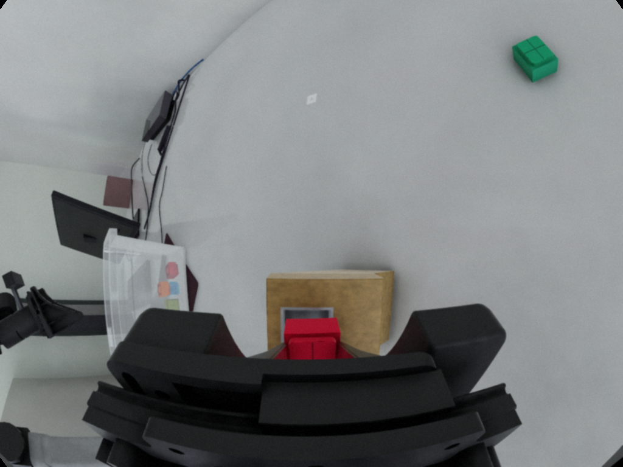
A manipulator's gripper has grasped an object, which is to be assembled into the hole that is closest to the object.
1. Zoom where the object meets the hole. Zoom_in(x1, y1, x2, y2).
zoom_in(250, 290, 370, 410)
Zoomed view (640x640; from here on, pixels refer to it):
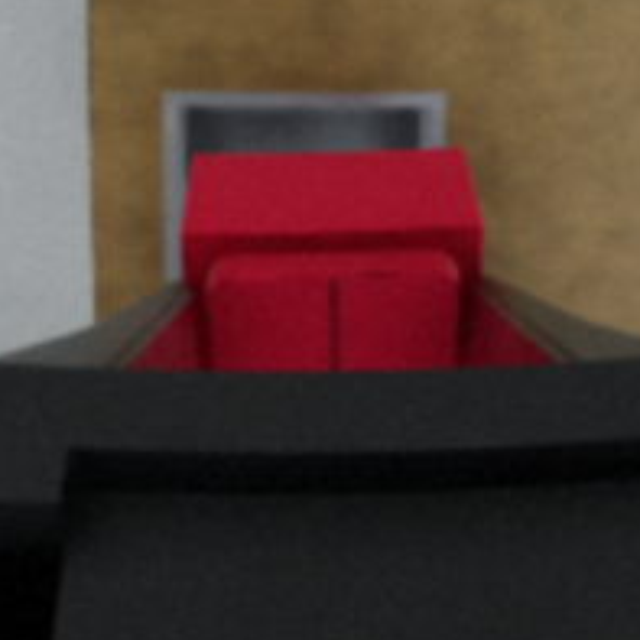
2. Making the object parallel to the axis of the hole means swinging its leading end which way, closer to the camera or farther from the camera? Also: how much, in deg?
farther, 9 deg
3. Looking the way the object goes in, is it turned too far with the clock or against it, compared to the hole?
Against it
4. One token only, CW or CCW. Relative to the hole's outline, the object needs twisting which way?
CW
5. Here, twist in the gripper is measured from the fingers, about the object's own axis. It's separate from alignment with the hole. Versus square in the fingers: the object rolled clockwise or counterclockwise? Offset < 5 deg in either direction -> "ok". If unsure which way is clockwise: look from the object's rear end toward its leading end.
ok
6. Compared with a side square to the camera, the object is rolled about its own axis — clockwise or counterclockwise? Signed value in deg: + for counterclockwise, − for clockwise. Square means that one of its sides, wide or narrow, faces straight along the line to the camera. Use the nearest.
-1
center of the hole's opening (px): (303, 224)
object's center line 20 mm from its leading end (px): (334, 358)
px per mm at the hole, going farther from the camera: 7.0
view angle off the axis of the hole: 21 deg
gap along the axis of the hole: 15.1 mm
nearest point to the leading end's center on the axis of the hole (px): (304, 266)
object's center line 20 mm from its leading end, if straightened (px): (335, 334)
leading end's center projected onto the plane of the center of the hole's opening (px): (327, 223)
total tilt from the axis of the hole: 9 deg
